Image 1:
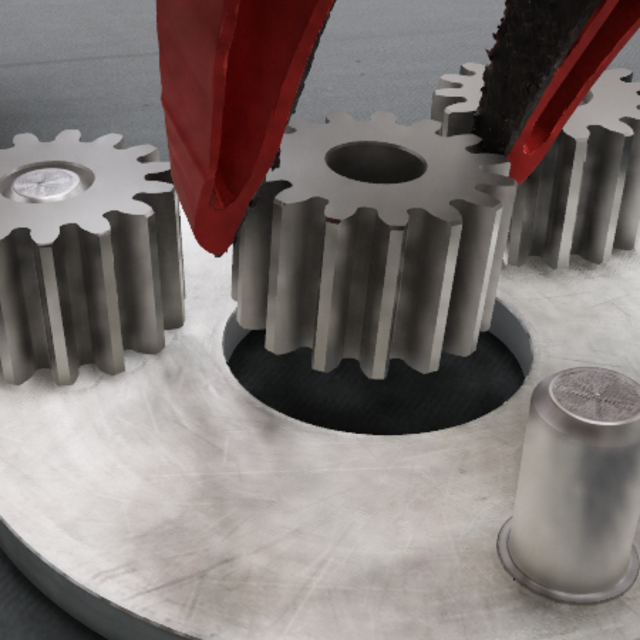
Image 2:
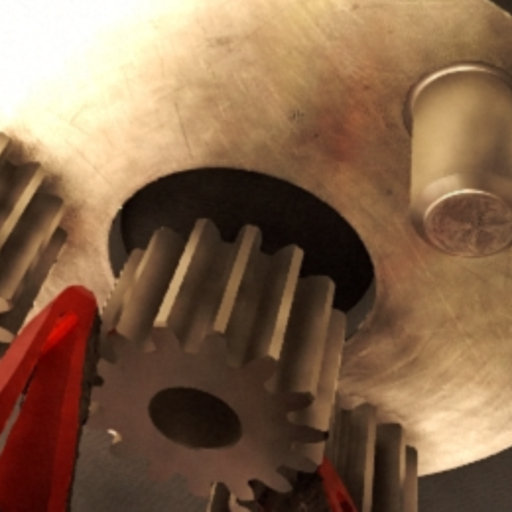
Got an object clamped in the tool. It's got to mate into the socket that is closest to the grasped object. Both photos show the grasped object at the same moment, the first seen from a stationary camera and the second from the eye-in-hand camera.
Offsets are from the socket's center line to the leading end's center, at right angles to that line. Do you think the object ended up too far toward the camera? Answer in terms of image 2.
No
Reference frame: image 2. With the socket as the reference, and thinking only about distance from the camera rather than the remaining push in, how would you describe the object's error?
Further from the camera than the target
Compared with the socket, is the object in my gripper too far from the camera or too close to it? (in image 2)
It's too far from the camera.
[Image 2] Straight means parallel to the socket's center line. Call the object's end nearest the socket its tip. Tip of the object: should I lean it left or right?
Left.
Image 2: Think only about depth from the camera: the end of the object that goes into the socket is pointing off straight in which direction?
Away from the camera
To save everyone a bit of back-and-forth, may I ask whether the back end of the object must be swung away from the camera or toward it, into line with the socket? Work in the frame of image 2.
Away
